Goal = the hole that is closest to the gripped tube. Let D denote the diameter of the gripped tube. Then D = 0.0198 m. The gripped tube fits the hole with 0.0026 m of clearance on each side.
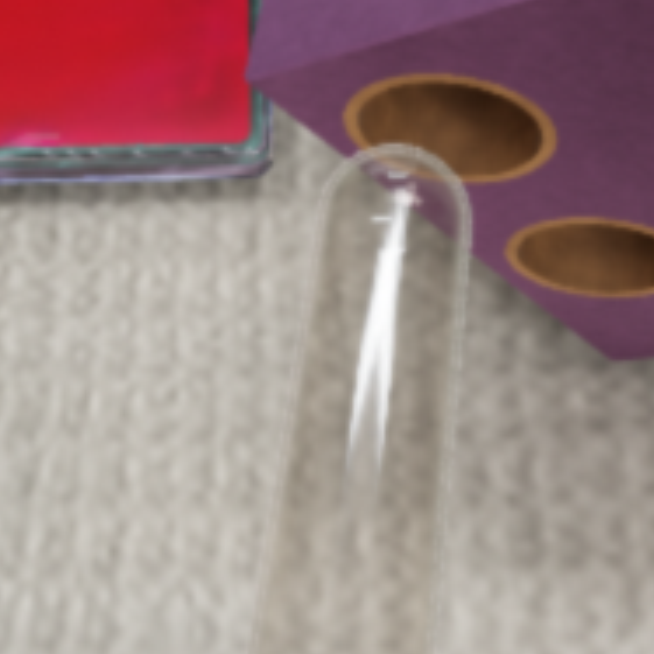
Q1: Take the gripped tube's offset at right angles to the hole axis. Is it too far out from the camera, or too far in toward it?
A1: Too far in toward the camera, 1.7 mm.
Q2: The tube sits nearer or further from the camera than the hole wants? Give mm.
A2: Nearer, 1.7 mm.
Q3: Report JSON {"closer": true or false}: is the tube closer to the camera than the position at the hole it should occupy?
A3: {"closer": true}
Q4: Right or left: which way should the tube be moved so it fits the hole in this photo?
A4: right
